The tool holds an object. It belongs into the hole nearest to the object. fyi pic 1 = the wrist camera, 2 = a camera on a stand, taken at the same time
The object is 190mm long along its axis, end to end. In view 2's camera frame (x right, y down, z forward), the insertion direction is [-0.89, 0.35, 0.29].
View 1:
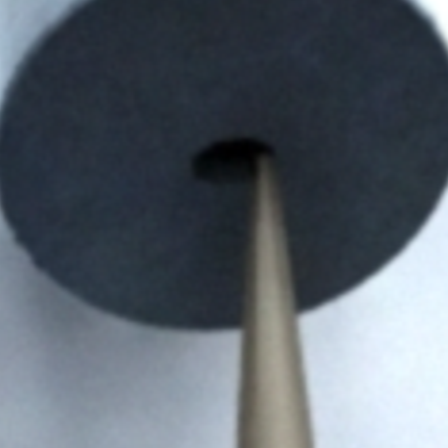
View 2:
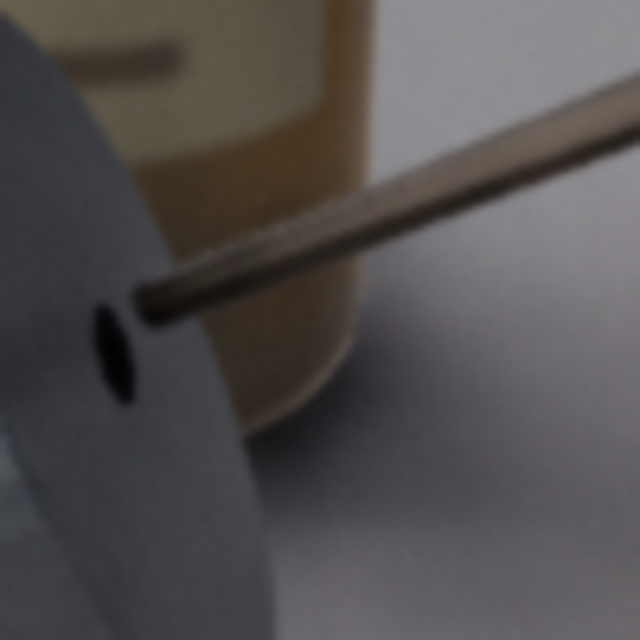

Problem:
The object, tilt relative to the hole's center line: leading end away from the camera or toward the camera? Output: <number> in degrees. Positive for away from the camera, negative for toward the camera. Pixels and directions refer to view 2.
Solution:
9

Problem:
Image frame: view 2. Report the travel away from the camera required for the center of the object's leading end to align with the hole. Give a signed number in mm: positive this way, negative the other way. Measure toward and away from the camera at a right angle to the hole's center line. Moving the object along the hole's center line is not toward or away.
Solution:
-2.0

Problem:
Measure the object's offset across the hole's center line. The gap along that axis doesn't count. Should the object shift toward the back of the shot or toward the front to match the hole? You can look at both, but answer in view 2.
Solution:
Toward the front
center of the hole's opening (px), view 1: (233, 162)
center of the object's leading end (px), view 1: (264, 166)
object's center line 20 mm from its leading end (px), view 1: (269, 306)
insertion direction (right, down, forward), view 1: [-0.16, -0.72, 0.68]
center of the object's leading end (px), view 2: (143, 308)
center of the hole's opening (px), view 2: (114, 354)
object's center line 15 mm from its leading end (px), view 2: (375, 215)
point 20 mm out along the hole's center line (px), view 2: (439, 220)
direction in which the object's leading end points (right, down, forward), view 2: [-0.84, 0.32, 0.44]
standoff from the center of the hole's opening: 2.1 mm
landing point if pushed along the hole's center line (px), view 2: (111, 322)
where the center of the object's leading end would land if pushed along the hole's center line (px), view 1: (260, 153)

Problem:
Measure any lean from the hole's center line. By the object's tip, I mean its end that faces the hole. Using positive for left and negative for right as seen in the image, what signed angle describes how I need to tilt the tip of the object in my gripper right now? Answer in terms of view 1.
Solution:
7°

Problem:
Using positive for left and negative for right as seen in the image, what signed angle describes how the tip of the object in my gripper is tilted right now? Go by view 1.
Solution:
-7°
